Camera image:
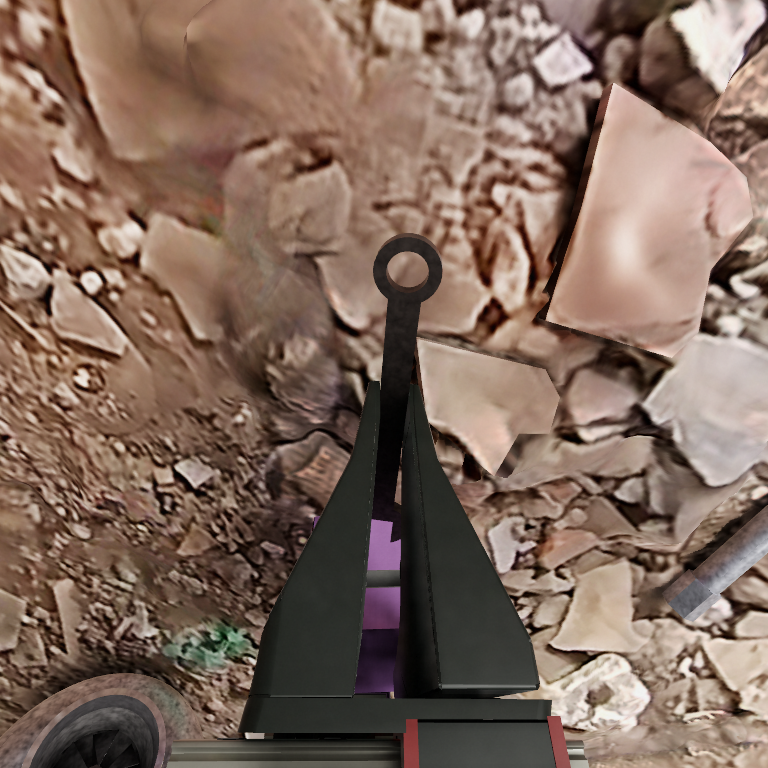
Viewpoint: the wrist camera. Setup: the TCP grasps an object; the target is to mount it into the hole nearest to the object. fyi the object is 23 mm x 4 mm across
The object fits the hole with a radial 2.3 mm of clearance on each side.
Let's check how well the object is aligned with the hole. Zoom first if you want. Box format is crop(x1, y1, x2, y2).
crop(270, 320, 560, 610)
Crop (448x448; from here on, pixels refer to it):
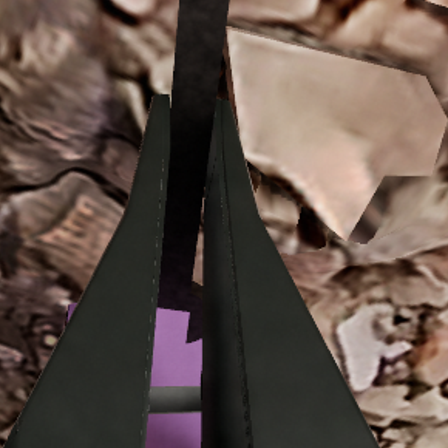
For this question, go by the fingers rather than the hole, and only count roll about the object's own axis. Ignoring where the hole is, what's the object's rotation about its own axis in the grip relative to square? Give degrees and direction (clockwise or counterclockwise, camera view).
7.2° clockwise
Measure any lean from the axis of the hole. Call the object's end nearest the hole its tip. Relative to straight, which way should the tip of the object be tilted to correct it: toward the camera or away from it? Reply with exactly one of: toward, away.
toward
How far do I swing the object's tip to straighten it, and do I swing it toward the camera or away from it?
13.4°, toward the camera
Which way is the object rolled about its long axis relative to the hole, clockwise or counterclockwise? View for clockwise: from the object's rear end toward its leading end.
clockwise
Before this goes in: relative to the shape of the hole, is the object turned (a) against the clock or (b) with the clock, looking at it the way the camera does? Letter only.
b
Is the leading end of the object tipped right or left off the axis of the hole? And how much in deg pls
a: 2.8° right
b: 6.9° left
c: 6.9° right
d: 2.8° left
d
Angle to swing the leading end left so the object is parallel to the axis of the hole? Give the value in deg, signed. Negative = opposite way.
-2.8
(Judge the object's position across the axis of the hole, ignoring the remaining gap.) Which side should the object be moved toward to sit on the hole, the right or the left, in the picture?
left
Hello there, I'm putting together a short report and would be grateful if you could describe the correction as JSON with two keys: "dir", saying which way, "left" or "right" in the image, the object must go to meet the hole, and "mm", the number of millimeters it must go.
{"dir": "left", "mm": 2.4}
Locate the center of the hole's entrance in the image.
(157, 399)
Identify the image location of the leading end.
(167, 334)
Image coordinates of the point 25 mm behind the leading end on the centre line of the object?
(174, 273)
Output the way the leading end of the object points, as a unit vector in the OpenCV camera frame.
[-0.07, 0.82, 0.57]
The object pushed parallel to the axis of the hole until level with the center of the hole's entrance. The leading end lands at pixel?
(166, 399)
